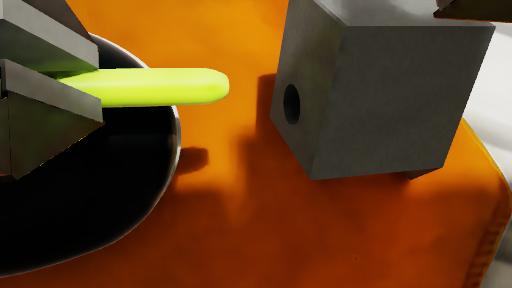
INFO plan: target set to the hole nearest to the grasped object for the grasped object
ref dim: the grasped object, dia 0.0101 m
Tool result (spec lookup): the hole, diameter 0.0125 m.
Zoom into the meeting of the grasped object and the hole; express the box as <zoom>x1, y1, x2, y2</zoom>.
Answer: <zoom>100, 0, 380, 280</zoom>
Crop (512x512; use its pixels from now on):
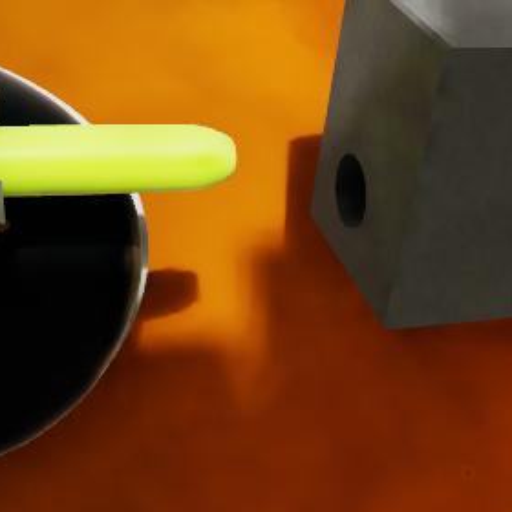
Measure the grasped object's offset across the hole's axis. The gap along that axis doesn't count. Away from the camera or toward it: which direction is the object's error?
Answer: Toward the camera.
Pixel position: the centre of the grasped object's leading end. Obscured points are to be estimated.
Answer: [231, 157]
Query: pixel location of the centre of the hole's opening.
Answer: [350, 191]
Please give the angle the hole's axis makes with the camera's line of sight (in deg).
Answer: 67
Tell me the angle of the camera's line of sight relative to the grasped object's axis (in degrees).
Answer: 72
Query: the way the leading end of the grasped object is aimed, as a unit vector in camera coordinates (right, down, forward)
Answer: [0.93, -0.05, 0.35]
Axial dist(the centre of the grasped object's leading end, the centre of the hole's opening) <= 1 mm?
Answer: No
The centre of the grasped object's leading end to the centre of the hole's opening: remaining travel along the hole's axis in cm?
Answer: 2.06 cm
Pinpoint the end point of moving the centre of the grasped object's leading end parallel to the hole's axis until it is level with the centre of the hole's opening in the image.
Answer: [355, 152]
